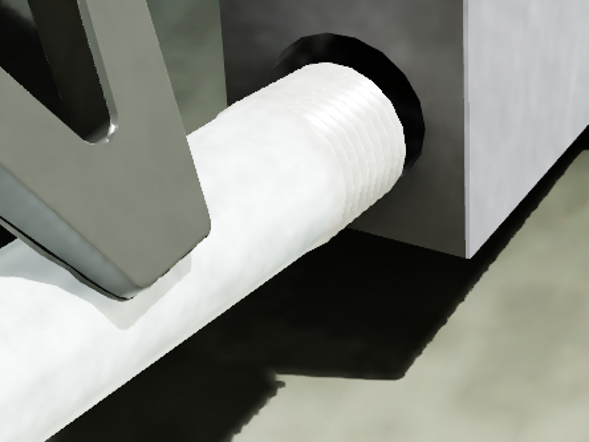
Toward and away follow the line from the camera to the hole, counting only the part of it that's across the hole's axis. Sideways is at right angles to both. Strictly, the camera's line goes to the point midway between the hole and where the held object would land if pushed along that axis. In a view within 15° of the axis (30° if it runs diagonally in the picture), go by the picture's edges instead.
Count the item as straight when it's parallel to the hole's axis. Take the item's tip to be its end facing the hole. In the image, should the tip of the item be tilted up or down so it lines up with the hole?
up

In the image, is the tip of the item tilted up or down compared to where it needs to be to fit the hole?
down

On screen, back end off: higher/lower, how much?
Higher, 6°

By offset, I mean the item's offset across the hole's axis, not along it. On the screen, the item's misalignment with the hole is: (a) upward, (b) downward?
(b) downward
